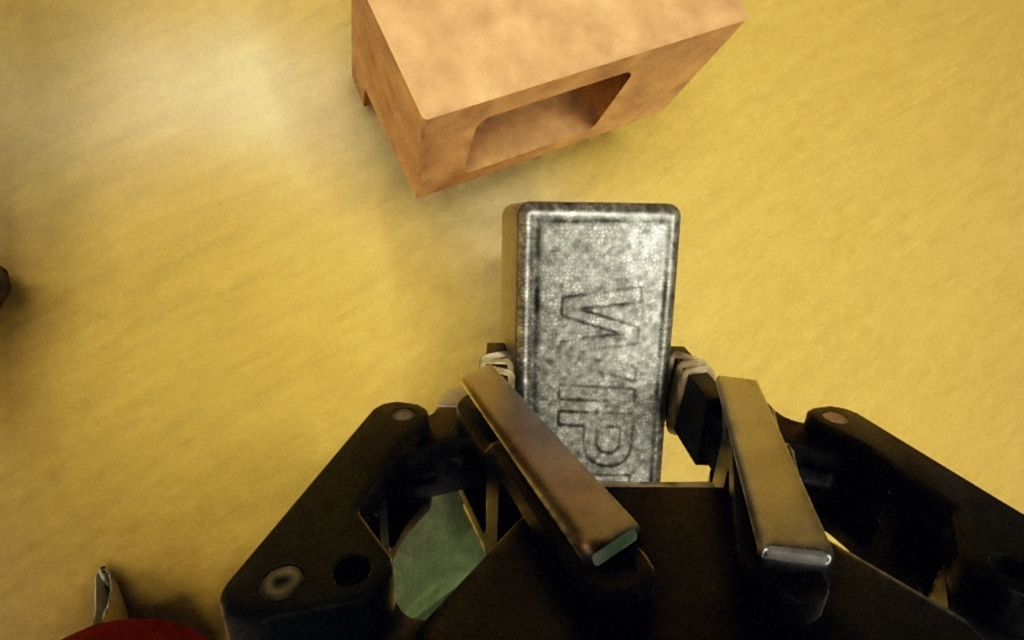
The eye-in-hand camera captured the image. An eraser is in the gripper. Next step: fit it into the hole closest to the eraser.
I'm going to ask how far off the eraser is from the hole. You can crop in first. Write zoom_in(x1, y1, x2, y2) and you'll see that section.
zoom_in(350, 0, 980, 630)
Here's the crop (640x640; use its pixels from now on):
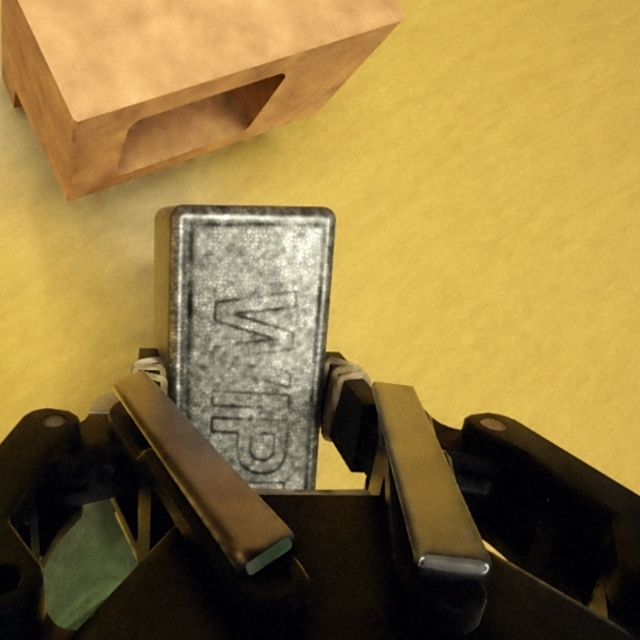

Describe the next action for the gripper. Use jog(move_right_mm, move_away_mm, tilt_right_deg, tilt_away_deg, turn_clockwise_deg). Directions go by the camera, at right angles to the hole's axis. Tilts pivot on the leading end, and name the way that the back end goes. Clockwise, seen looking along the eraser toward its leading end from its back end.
jog(-1.7, -0.5, 28, -9, 6)

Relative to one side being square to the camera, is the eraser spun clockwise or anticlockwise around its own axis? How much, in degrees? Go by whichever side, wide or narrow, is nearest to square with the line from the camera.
19.6° clockwise
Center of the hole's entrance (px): (196, 127)
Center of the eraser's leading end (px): (240, 206)
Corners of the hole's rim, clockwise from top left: (129, 122), (290, 70), (246, 131), (113, 177)
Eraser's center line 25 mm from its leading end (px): (237, 286)
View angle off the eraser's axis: 88.2°
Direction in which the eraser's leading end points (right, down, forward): [0.01, -0.98, -0.20]
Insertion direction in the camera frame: [-0.42, -0.91, 0.05]
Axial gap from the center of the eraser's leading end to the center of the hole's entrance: 2.82 cm
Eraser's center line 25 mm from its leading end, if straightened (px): (275, 278)
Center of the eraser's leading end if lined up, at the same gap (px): (235, 208)
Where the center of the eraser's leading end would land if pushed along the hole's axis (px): (202, 125)
